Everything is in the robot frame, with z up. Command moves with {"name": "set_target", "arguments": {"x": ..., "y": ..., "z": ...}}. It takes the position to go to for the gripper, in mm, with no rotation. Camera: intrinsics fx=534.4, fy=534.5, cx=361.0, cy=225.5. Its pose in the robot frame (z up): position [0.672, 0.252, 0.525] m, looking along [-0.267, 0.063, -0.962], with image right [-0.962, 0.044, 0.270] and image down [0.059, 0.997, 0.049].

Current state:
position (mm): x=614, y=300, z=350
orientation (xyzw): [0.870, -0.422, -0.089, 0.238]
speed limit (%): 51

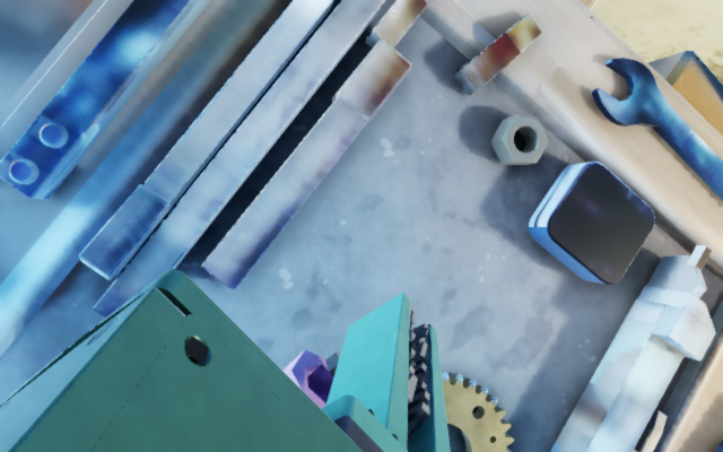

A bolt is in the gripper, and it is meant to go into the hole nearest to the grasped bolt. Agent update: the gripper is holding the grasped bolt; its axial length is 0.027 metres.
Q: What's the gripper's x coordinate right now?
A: 614 mm
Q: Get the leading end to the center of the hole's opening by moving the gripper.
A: {"name": "set_target", "arguments": {"x": 618, "y": 304, "z": 350}}
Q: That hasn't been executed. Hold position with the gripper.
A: {"name": "set_target", "arguments": {"x": 614, "y": 300, "z": 350}}
